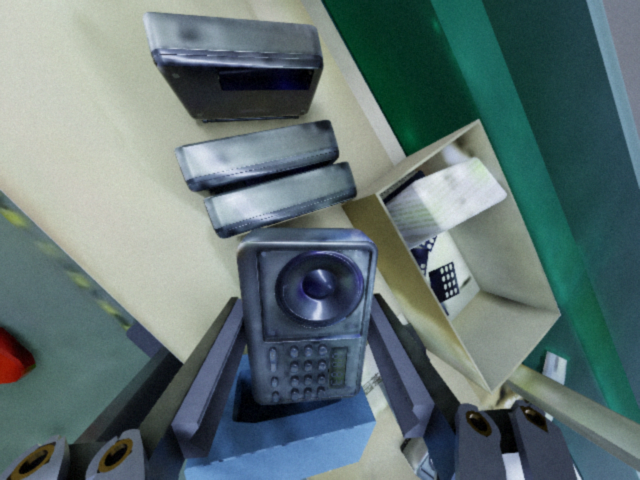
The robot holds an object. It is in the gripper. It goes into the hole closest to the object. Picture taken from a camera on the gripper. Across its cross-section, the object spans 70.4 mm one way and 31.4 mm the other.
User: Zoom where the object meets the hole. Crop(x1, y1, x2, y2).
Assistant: crop(190, 130, 540, 480)
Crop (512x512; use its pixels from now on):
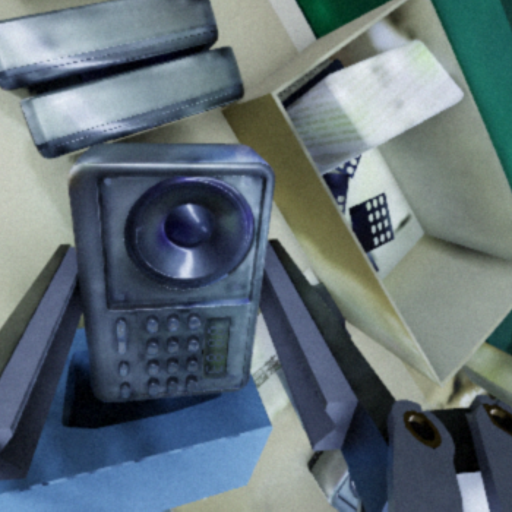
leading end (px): [171, 368]
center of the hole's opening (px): [145, 375]
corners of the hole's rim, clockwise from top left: [70, 352], [205, 334], [225, 401], [58, 436]
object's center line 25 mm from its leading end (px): [171, 329]
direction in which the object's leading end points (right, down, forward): [-0.03, 0.95, 0.30]
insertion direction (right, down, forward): [-0.15, 0.92, 0.36]
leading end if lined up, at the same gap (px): [146, 368]
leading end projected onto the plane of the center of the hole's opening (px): [170, 375]
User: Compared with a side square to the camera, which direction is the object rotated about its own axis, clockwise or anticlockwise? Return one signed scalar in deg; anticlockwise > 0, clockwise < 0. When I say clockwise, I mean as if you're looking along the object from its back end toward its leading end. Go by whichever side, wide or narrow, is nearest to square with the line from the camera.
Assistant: 2
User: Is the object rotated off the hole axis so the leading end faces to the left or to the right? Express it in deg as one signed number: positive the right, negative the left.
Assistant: 7
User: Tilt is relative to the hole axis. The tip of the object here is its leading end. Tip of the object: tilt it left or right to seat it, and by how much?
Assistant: Left by 7°
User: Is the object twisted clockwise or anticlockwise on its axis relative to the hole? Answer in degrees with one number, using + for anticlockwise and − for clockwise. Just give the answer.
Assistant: -9
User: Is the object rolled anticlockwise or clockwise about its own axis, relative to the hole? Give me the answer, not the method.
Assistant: clockwise
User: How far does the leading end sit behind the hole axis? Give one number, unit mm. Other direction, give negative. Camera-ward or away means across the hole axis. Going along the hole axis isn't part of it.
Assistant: 1.9
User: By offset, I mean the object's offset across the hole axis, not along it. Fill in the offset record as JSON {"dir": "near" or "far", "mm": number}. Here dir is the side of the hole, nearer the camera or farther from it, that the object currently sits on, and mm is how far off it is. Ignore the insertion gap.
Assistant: {"dir": "far", "mm": 1.9}
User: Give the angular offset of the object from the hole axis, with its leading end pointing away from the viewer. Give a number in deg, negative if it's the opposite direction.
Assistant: -3
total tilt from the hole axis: 8 degrees
